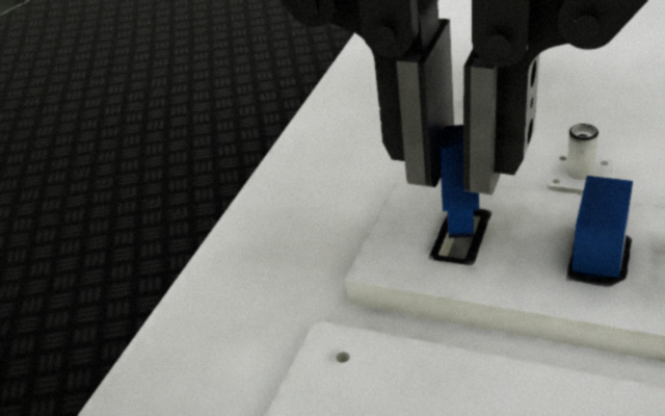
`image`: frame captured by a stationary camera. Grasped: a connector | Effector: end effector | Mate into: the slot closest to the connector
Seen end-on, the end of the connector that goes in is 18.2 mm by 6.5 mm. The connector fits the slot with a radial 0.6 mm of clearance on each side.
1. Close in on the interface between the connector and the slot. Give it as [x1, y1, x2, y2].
[360, 70, 580, 290]
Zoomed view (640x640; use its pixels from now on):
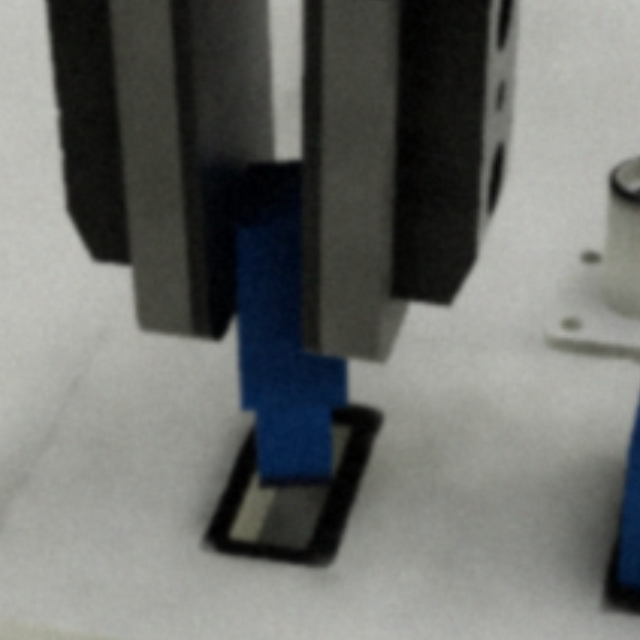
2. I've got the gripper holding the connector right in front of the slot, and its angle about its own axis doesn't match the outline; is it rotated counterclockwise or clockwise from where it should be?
It's rotated 17° counterclockwise from where it should be.
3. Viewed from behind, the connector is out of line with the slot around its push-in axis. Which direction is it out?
Counterclockwise
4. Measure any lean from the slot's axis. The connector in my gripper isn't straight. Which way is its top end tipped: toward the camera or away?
Toward the camera.
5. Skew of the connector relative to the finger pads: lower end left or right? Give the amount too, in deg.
0°
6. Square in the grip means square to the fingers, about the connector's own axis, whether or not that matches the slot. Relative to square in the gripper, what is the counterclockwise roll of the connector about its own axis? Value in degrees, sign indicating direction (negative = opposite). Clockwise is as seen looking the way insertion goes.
17
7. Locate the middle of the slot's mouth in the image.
[291, 477]
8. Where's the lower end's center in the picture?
[290, 422]
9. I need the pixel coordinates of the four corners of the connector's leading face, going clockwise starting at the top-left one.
[251, 362], [320, 359], [332, 486], [258, 488]
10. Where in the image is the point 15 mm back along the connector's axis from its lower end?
[287, 292]
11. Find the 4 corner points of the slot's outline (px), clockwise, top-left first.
[277, 409], [355, 420], [307, 550], [225, 537]
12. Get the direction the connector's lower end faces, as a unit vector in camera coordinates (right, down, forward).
[0.11, 0.77, 0.63]
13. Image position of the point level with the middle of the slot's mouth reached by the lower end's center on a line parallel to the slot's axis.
[291, 474]
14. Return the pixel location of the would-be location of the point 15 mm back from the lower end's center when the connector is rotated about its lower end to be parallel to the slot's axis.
[287, 289]
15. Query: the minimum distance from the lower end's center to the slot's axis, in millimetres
0.5
